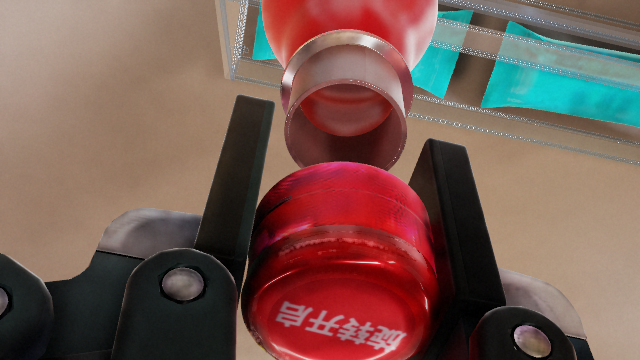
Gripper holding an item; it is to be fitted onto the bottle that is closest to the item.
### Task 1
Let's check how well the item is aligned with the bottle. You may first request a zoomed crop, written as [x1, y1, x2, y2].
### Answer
[220, 0, 580, 360]
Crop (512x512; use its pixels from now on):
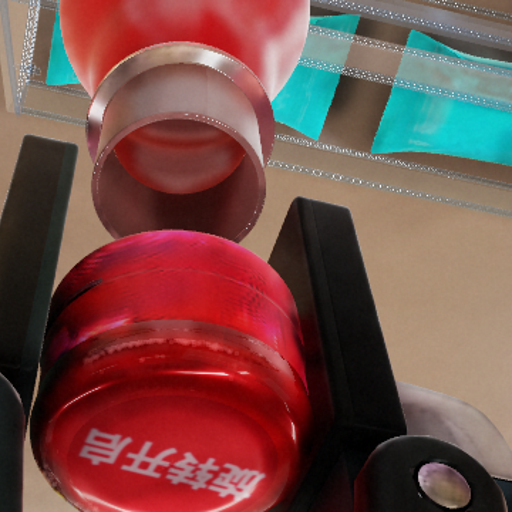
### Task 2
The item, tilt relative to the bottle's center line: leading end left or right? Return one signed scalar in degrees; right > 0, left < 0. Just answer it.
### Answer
-1
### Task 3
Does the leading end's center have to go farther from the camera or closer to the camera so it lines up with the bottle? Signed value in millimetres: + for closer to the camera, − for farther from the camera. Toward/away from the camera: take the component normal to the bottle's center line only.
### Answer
3.1
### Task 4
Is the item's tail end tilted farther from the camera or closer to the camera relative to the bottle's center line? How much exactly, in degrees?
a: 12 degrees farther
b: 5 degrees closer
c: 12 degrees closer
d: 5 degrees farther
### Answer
d
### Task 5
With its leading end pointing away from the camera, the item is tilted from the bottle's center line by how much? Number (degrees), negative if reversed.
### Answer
-5
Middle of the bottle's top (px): (178, 192)
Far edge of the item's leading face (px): (168, 408)
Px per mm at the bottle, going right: 7.4
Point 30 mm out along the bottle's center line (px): (173, 334)
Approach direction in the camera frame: [0.05, -0.56, 0.83]
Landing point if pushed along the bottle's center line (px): (175, 212)
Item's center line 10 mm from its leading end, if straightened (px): (169, 386)
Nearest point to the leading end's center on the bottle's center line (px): (174, 303)
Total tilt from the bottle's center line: 5 degrees
